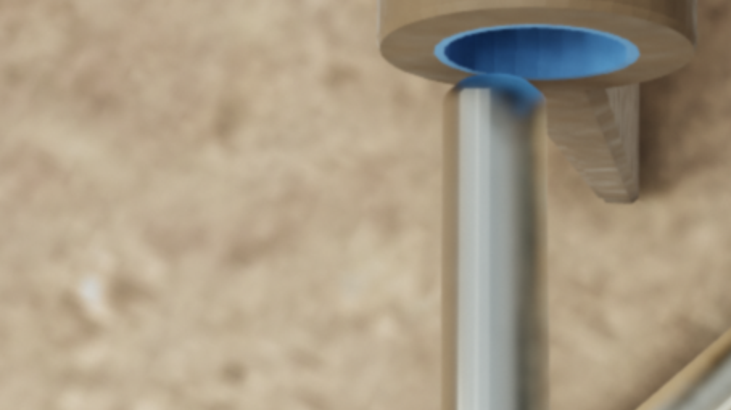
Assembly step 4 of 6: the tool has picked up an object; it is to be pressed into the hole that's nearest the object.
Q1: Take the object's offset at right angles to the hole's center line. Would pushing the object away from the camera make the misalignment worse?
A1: Yes
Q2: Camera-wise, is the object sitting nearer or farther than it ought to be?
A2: farther
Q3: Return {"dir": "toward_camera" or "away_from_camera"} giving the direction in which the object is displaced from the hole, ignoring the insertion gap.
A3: {"dir": "away_from_camera"}
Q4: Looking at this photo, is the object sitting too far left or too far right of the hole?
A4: It's sitting too far left.
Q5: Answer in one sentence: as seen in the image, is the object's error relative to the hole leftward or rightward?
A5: Its error is leftward.
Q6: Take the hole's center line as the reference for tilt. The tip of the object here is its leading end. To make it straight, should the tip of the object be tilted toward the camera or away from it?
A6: The tip should be tilted 7.7° toward the camera.
